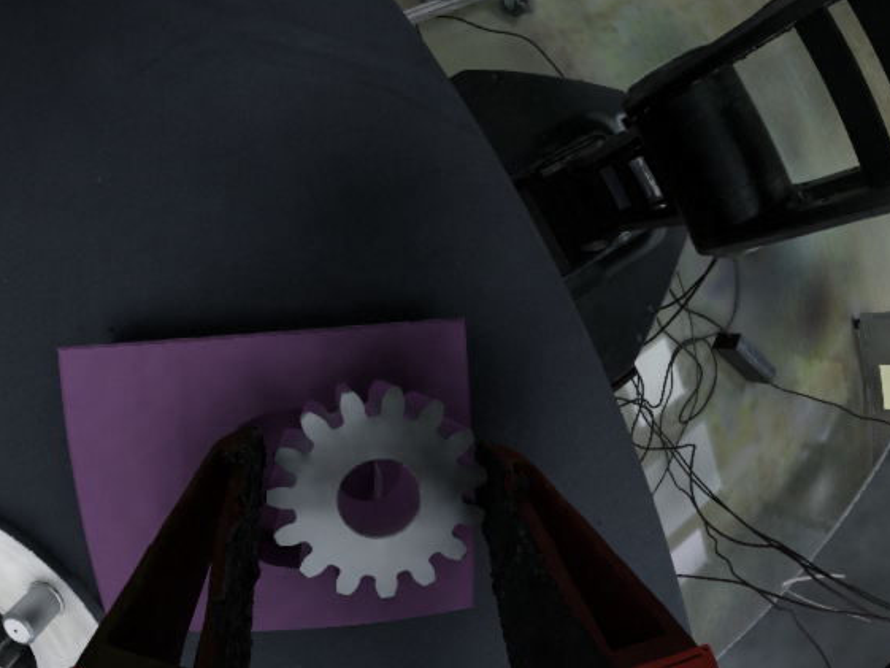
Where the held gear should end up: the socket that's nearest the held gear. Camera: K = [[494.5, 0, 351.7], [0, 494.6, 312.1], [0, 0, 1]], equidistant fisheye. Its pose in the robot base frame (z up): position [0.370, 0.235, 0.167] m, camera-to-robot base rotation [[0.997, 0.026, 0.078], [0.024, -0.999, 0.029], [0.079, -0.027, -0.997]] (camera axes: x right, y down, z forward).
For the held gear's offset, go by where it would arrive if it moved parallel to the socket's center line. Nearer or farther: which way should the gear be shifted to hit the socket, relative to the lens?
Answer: Farther

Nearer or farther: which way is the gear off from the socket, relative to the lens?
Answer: Nearer

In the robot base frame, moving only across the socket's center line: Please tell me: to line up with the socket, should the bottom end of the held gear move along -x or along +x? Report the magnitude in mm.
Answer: 17 mm -x

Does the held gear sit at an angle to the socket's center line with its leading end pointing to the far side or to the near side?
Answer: far side

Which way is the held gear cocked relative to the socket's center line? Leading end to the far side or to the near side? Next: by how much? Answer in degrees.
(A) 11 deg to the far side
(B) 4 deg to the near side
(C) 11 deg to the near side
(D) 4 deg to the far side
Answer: D

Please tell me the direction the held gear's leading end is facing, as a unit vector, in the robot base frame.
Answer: [0.01, -0.06, -1.00]

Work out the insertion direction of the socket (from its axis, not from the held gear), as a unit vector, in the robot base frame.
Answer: [0.00, 0.00, -1.00]

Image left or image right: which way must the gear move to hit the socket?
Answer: Image left

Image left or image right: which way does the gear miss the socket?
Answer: Image right
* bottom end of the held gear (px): [367, 469]
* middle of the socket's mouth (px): [295, 492]
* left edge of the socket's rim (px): [209, 498]
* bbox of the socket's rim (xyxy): [209, 408, 381, 568]
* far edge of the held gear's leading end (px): [375, 552]
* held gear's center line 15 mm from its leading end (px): [374, 486]
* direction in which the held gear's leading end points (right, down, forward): [-0.07, 0.09, 0.99]
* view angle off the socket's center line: 19 deg
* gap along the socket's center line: 16 mm
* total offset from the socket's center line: 21 mm
